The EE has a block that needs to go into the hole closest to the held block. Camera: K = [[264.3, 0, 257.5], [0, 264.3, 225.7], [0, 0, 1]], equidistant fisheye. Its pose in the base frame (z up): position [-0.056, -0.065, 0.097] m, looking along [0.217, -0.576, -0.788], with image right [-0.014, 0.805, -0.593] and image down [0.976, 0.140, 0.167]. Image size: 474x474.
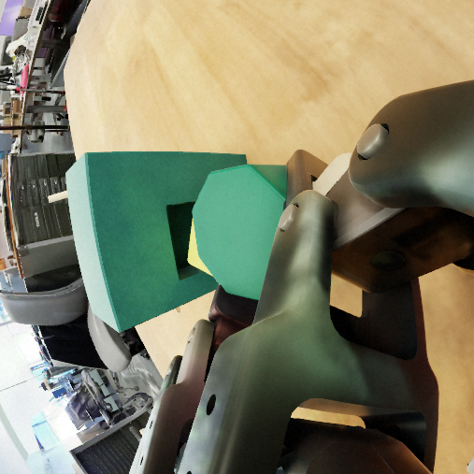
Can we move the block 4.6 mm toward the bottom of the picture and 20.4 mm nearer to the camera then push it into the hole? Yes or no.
No. That move goes the wrong way. Swing the block's back end 2° toward the top of the picture, pivoting on its leading end. Shift the block 4.6 mm toward the bottom of the picture and 20.4 mm further from the camera. Then slide it straight in.
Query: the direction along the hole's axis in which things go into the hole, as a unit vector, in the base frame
[0.18, -0.98, 0.00]
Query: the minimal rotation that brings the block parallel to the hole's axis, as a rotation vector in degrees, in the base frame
[-2, 0, 2]
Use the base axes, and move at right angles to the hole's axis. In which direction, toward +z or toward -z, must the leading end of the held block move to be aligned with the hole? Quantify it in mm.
-z, 19.4 mm
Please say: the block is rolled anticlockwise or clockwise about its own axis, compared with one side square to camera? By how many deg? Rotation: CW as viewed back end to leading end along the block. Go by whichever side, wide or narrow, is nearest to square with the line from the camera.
anticlockwise, 9°
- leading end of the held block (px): (233,224)
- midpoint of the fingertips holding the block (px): (286,213)
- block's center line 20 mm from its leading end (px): (277,224)
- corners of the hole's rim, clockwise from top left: (165,205), (220,197), (230,260), (179,280)
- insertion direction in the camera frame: [-0.79, 0.04, 0.61]
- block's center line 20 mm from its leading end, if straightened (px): (278,221)
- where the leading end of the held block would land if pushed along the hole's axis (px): (169,228)
